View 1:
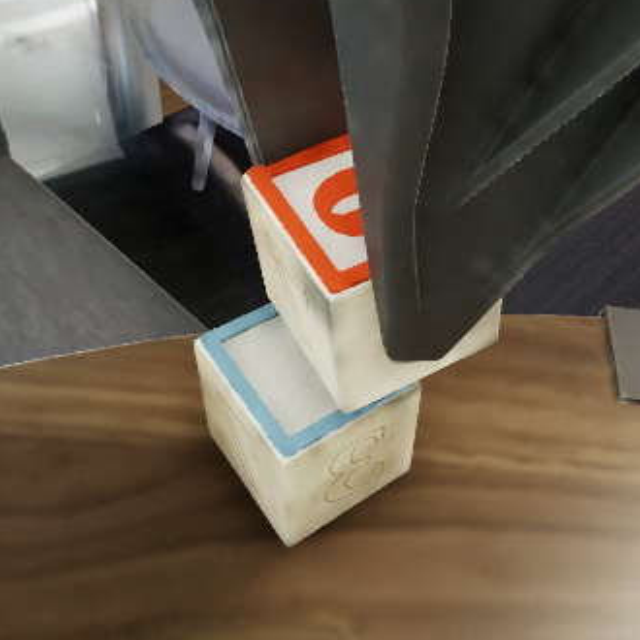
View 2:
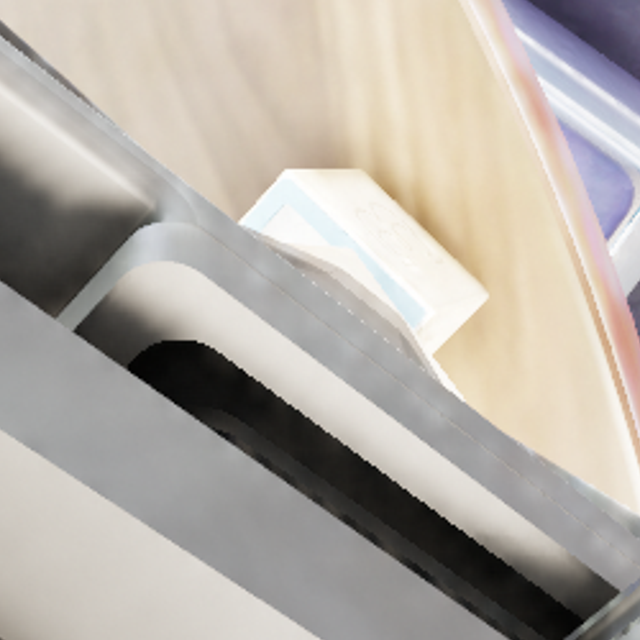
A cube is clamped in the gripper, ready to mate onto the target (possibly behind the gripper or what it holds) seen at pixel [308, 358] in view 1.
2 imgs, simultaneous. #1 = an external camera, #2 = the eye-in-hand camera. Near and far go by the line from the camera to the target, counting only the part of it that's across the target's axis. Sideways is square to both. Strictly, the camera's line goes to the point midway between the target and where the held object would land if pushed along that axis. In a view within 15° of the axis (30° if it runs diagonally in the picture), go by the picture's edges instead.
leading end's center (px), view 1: (380, 318)
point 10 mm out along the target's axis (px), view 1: (310, 320)
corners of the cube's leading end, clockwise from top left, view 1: (264, 296), (410, 235), (500, 342), (345, 418)
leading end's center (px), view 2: (337, 400)
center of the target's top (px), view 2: (289, 314)
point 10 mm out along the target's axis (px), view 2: (259, 326)
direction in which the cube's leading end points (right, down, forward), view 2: [0.37, -0.06, 0.93]
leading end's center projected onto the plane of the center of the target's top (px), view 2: (347, 394)
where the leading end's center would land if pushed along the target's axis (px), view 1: (378, 333)
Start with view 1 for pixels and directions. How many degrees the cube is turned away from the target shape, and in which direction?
6° clockwise
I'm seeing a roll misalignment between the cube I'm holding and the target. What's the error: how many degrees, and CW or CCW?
6° CW
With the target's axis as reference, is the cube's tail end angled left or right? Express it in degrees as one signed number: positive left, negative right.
6
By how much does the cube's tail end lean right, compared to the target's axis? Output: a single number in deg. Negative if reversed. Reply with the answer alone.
-6
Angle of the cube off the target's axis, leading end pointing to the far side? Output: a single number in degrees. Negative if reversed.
2
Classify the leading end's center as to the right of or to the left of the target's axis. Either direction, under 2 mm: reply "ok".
right
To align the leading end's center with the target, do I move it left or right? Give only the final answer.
left
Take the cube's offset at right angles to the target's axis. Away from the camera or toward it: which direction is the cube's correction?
Toward the camera.
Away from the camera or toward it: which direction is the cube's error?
Away from the camera.
